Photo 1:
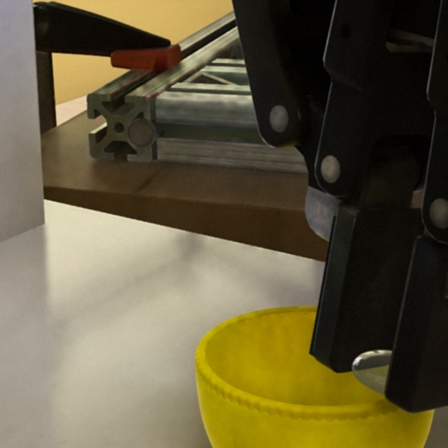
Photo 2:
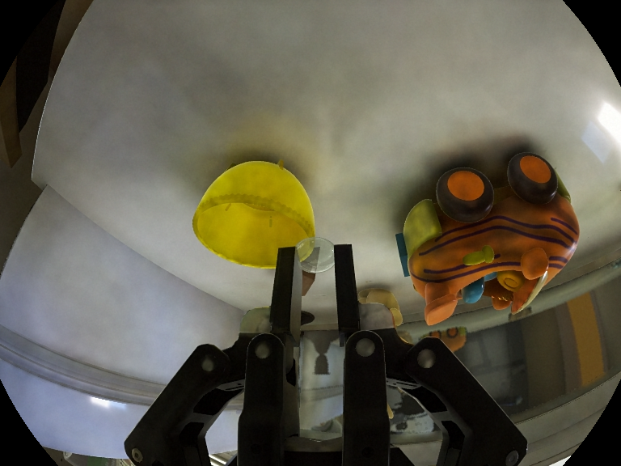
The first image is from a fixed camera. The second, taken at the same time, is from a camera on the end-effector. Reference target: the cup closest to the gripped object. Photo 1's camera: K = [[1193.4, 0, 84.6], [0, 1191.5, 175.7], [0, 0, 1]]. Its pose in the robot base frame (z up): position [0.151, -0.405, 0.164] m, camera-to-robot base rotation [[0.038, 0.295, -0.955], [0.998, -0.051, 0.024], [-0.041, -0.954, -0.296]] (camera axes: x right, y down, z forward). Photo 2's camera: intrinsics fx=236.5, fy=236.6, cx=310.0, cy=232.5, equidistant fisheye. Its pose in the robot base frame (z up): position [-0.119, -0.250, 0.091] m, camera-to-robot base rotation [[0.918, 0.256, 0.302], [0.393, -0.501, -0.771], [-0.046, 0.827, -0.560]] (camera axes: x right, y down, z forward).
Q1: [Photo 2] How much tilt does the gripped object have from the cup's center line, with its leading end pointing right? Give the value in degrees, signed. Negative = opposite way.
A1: 2
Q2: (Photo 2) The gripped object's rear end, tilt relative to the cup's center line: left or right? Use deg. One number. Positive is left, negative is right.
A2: 2
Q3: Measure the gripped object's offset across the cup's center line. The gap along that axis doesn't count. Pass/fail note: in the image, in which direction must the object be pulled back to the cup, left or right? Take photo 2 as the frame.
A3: Left
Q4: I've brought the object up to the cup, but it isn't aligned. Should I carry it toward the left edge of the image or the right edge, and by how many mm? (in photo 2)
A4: The left edge, 29 mm
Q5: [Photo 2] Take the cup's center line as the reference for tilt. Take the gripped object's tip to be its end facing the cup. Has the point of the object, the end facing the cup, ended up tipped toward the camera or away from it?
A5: Away from it
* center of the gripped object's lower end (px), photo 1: (394, 387)
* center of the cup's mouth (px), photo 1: (314, 352)
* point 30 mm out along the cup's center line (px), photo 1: (316, 236)
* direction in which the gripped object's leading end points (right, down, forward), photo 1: [-0.22, 0.96, 0.19]
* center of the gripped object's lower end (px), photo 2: (315, 251)
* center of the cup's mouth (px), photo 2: (251, 241)
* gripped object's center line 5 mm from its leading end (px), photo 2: (315, 259)
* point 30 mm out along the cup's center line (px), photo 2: (240, 304)
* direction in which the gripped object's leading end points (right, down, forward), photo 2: [0.03, -0.64, 0.77]
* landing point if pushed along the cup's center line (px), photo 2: (315, 244)
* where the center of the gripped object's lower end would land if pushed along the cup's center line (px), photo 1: (393, 403)
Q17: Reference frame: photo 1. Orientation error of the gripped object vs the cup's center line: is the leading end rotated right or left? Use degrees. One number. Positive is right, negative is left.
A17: -13
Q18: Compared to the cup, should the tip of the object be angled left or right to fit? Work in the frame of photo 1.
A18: Right.
